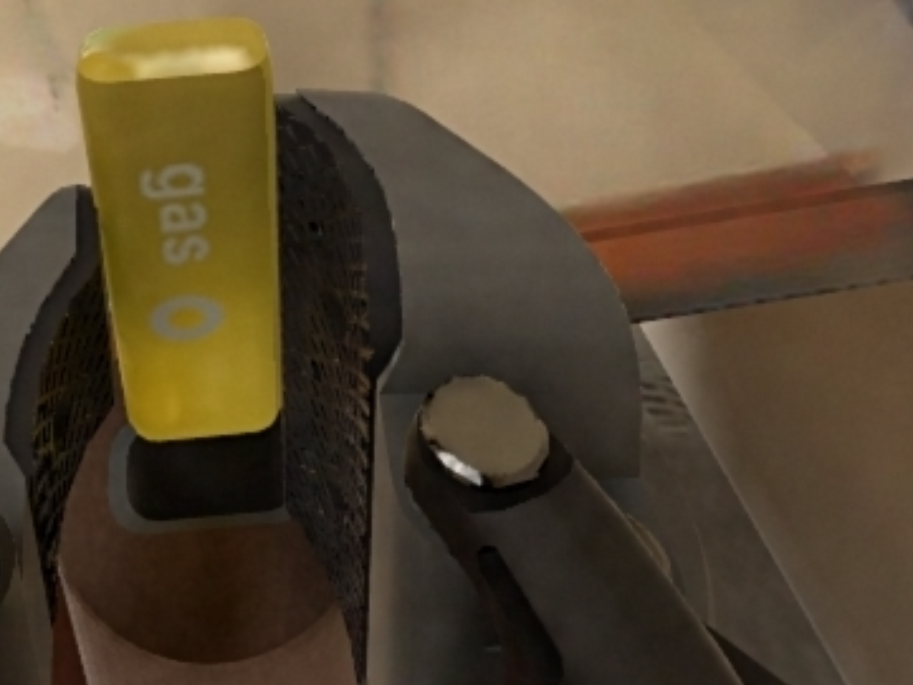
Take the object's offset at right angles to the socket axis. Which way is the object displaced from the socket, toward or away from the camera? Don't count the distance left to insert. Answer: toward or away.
away
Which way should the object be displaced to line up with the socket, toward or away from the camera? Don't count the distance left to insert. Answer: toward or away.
toward
